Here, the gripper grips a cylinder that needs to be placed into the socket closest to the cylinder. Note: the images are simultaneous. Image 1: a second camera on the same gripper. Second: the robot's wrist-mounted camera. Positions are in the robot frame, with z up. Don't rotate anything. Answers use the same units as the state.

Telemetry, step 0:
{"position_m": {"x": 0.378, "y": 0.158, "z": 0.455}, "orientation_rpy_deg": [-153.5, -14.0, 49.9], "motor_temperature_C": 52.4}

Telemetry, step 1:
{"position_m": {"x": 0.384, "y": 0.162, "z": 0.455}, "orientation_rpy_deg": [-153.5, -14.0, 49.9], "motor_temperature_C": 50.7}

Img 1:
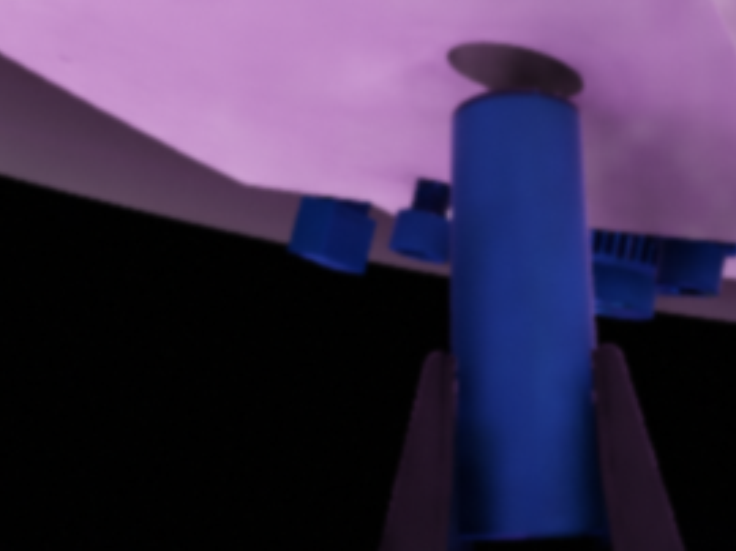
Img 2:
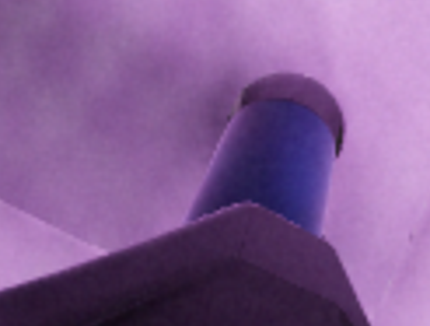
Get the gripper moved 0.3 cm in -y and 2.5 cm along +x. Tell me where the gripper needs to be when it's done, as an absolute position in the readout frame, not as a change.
{"x": 0.409, "y": 0.159, "z": 0.455}
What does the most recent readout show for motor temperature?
50.7 C
